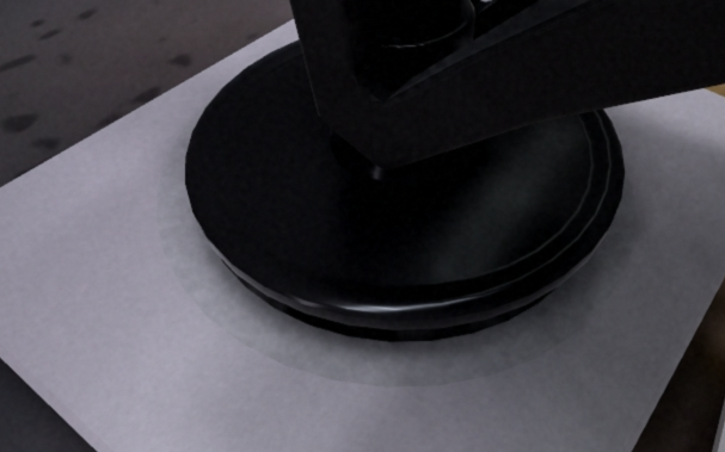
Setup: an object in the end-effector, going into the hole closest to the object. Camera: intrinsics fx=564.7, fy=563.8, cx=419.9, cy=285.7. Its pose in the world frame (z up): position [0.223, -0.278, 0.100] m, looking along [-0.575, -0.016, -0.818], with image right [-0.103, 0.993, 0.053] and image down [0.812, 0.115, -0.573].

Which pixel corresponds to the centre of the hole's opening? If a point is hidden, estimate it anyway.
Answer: (401, 172)
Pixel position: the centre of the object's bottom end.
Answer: (406, 152)
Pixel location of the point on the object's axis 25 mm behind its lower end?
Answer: (406, 18)
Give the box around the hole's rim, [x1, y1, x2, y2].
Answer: [201, 59, 593, 341]
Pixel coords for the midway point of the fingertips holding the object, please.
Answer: (393, 103)
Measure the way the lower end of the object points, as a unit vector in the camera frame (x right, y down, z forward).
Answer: [-0.02, 0.58, 0.81]
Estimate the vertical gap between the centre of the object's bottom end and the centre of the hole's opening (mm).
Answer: 9.0 mm
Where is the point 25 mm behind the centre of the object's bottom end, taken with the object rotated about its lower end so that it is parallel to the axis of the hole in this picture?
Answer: (412, 19)
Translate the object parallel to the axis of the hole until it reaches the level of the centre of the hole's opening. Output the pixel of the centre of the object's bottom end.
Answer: (405, 187)
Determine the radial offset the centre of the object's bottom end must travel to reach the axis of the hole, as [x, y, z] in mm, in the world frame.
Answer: [-3.9, -1.1, 0.0]
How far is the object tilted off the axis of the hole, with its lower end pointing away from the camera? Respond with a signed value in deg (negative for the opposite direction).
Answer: 0
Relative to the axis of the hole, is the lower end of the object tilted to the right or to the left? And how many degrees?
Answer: right, 2°
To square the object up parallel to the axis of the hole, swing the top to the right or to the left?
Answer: right
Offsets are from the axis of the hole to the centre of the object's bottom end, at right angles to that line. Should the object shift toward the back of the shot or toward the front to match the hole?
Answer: Toward the back
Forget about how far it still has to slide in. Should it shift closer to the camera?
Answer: No
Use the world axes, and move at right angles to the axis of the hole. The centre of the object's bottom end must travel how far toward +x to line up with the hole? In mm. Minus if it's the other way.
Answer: -3.9
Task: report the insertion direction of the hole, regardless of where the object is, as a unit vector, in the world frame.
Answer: [0.00, 0.00, -1.00]
